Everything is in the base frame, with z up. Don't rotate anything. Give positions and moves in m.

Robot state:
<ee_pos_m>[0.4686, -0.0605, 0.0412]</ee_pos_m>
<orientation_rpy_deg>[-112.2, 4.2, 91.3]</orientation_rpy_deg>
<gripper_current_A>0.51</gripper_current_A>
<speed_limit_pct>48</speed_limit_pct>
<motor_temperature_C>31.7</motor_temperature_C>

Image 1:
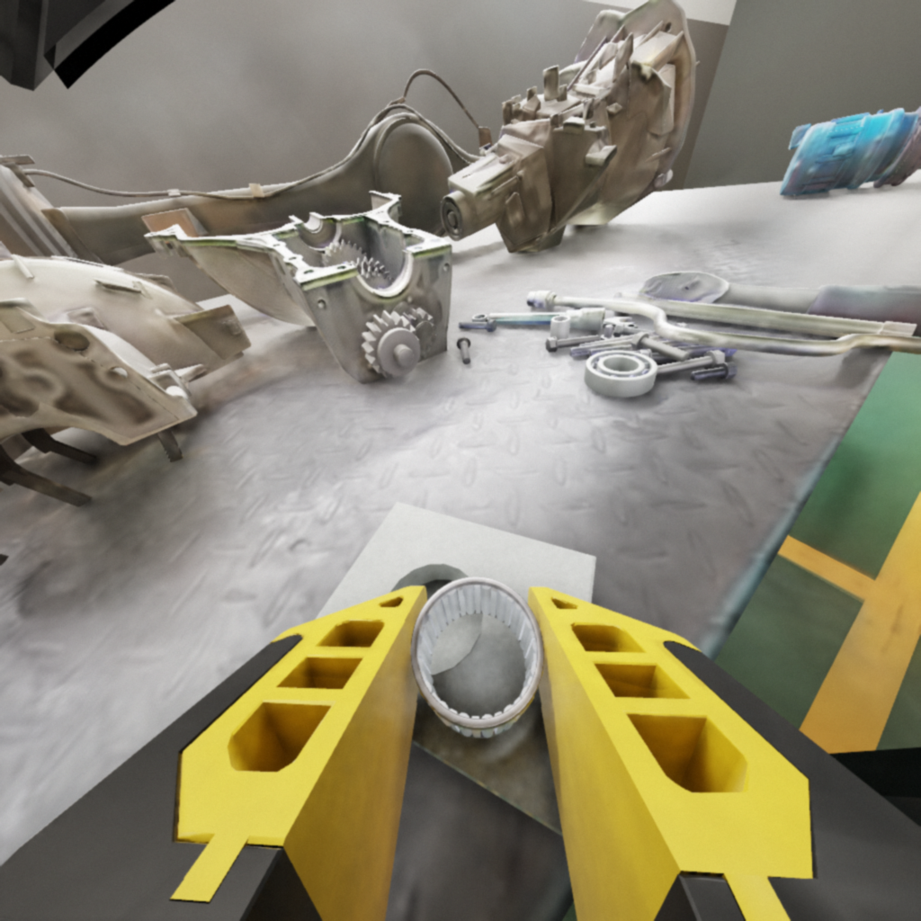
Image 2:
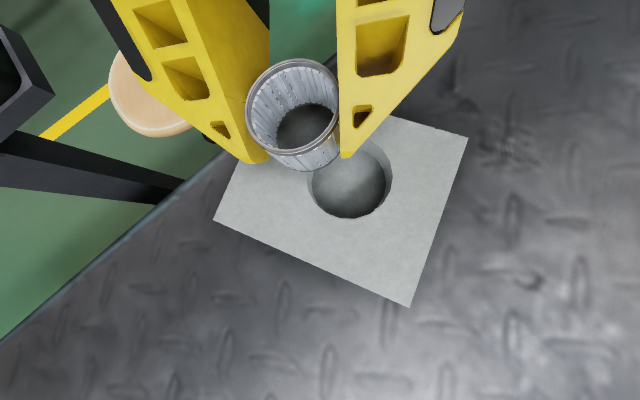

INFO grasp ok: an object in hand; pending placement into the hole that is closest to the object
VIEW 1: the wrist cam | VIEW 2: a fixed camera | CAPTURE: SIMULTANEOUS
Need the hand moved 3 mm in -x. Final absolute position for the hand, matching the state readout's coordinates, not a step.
[0.4656, -0.0605, 0.0412]
